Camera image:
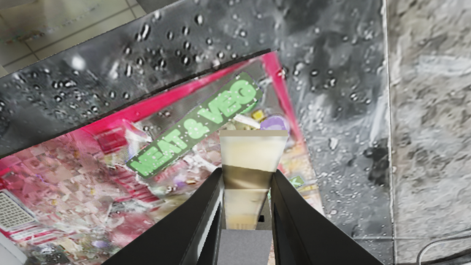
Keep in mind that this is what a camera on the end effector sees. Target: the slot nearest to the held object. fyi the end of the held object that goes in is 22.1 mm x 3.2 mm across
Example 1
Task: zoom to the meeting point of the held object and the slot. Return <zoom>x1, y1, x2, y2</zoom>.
<zoom>140, 80, 310, 250</zoom>
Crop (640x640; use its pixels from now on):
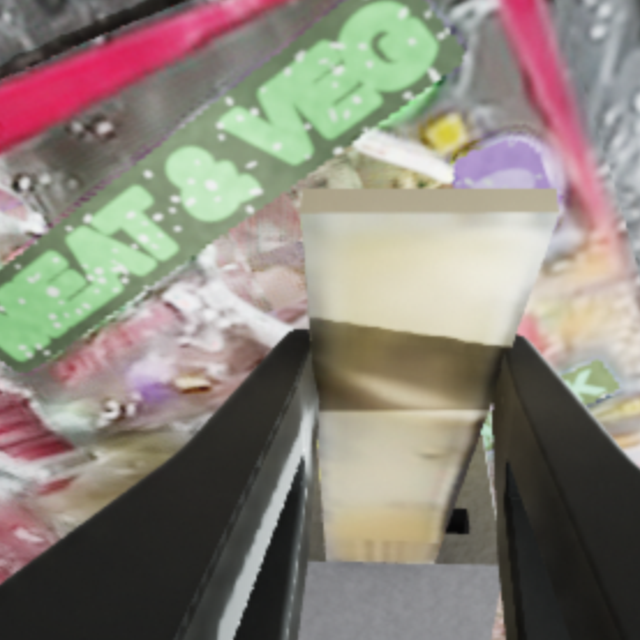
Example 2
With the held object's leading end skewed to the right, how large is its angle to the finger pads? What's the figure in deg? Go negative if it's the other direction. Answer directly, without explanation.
-2
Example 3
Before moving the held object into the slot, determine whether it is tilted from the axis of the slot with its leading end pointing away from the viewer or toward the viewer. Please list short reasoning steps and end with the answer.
Leading end at (380, 555)
50 mm back along its center line: (388, 480)
If it were straight, that would be at (395, 369)
The difference has a component of 90.9 px toward the viewer
At about 4.34 px/mm, that's 90.9 / 4.34 = 20.9 mm
Its rear end leans asin(20.9 / 50) = 25° that way, so its leading end points away from the viewer
So: away
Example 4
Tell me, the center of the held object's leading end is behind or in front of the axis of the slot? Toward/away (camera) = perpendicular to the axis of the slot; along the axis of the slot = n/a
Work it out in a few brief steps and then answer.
Leading end at (380, 555), slot at (409, 519)
Gap along the axis ≈ 1.7 mm
Pushed straight in, it lands at (379, 560)
Its miss has a component of 44.3 px toward the viewer
Scale that way ≈ 3.98 px/mm
Offset = 44.3 / 3.98 = 11.1 mm
So: in front
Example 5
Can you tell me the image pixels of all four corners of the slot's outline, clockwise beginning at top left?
(349, 505), (467, 508), (470, 534), (348, 531)
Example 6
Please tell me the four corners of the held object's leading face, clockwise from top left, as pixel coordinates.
(326, 545), (434, 548), (434, 565), (325, 562)
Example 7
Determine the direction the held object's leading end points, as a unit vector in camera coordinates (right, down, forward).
[-0.01, 0.56, 0.83]
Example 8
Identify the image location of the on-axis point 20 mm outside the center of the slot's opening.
(415, 453)
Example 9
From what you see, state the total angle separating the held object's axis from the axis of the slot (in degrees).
25 deg
